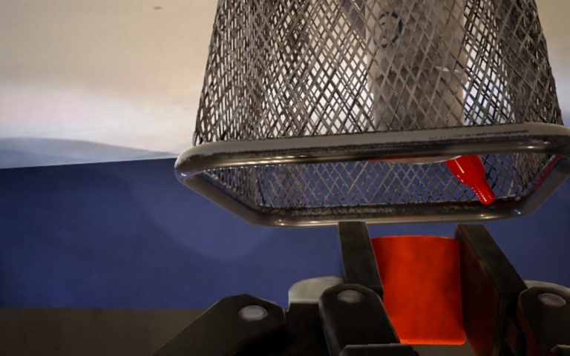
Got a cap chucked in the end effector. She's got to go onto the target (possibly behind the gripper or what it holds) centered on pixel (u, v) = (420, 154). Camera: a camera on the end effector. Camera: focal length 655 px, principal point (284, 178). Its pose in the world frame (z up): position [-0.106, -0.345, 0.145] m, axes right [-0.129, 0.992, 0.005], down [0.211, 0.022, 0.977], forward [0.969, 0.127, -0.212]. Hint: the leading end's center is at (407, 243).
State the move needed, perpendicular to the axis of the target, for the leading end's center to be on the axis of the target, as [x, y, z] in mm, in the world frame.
[-2.0, 4.0, 0.0]
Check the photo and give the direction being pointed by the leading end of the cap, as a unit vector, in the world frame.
[0.03, 0.02, -1.00]
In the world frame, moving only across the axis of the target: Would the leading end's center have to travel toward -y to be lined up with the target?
No
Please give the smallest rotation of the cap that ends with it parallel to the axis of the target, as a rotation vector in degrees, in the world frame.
[-1, 2, 0]
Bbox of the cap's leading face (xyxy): [354, 235, 461, 250]
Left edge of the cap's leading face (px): (354, 244)
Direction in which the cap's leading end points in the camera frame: [0.01, -0.97, 0.24]
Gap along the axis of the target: 23.5 mm
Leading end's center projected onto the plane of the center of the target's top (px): (403, 155)
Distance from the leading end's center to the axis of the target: 4.5 mm
